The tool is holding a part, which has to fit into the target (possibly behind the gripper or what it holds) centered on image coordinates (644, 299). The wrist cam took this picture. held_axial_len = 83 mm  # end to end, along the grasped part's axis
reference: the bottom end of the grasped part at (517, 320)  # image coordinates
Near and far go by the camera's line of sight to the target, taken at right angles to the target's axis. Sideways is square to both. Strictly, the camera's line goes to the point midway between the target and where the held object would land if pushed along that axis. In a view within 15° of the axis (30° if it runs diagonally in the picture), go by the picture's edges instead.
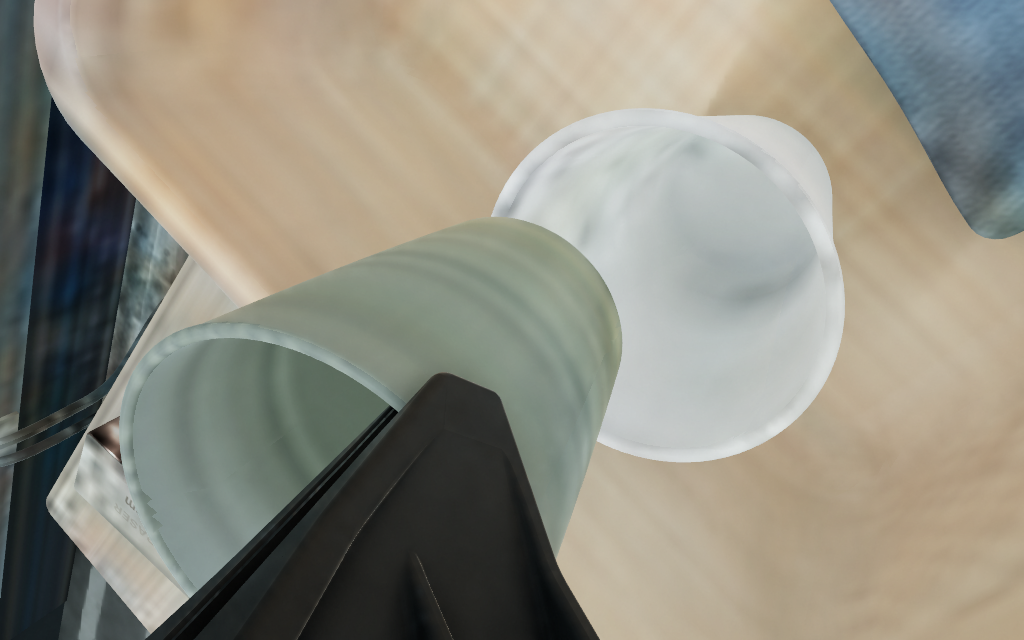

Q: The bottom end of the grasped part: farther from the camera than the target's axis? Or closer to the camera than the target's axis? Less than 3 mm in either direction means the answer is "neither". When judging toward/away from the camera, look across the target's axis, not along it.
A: farther
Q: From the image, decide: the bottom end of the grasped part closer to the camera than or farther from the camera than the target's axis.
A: farther
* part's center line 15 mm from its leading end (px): (489, 349)
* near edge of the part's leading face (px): (589, 255)
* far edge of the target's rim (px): (536, 386)
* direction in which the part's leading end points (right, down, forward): [0.42, -0.43, 0.80]
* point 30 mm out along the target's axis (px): (595, 346)
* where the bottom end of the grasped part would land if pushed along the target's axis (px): (543, 300)
